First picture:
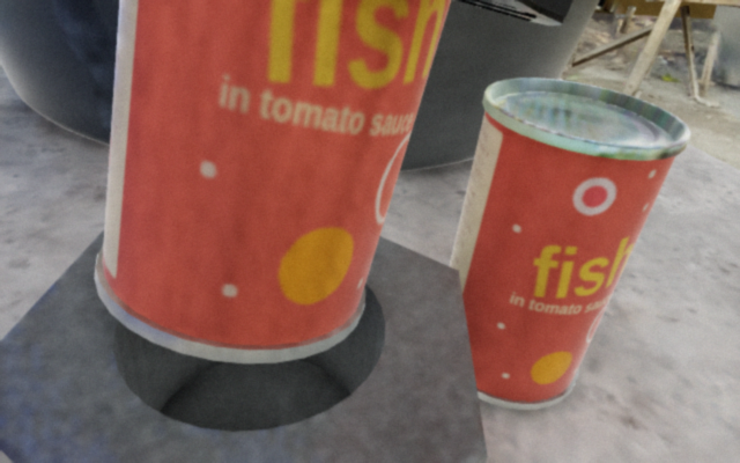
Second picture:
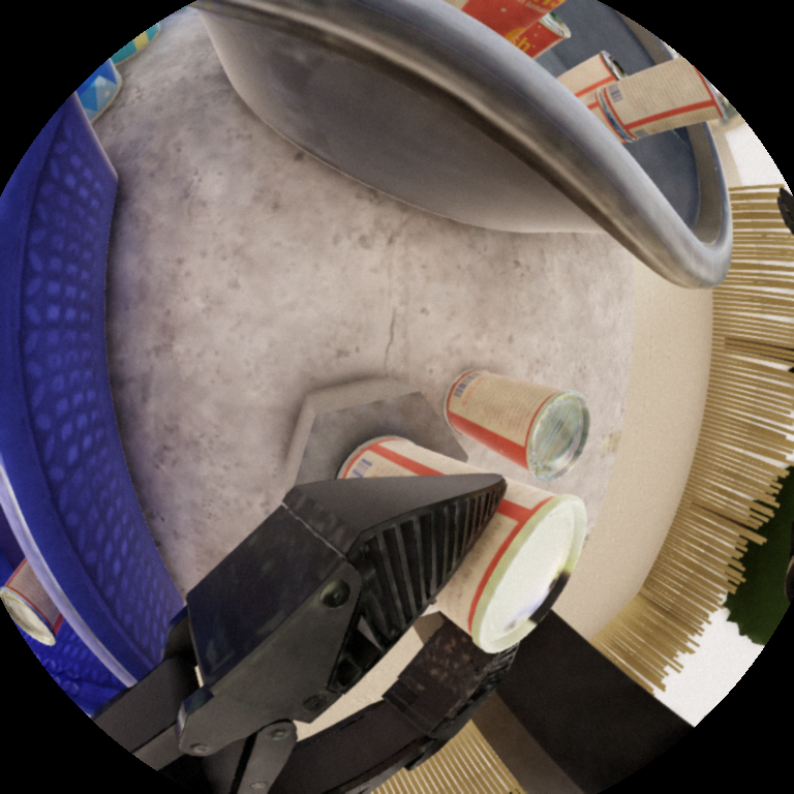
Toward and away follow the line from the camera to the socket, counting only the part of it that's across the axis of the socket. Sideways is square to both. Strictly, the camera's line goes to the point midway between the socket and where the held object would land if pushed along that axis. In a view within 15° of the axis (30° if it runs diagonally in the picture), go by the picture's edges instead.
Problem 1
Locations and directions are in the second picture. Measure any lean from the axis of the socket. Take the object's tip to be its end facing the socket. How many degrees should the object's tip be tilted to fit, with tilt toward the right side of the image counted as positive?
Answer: 13°

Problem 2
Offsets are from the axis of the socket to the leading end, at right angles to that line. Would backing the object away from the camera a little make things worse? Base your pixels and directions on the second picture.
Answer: No

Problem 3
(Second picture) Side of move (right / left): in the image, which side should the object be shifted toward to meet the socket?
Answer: Right

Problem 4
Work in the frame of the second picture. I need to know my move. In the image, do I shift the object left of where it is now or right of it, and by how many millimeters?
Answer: Right of it, 0.7 mm
